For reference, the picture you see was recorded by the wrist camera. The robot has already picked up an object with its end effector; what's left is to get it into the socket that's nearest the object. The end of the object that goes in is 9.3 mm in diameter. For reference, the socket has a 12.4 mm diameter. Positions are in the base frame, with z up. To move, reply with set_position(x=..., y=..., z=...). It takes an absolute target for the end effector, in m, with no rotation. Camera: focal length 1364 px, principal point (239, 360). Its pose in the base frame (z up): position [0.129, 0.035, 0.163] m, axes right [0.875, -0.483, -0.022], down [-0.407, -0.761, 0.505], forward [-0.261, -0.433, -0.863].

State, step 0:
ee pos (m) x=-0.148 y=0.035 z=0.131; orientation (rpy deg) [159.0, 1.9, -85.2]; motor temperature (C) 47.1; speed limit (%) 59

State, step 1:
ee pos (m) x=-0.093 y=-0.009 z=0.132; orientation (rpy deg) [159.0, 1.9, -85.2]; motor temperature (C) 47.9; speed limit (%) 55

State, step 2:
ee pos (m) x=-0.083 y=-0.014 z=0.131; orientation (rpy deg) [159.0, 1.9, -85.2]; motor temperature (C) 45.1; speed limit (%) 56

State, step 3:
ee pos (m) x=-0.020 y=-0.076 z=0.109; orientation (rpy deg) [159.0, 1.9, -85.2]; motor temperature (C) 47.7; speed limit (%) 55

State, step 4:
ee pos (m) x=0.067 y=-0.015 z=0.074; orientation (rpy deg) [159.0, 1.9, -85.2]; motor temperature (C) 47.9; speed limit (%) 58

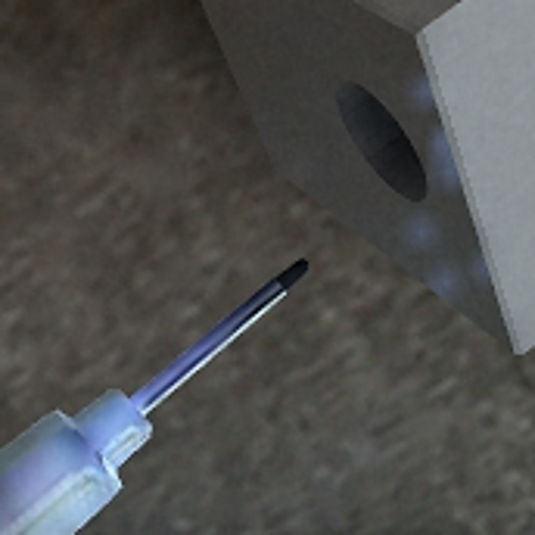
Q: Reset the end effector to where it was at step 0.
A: set_position(x=-0.148, y=0.035, z=0.131)
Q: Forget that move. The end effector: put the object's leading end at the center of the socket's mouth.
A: set_position(x=0.076, y=-0.011, z=0.068)
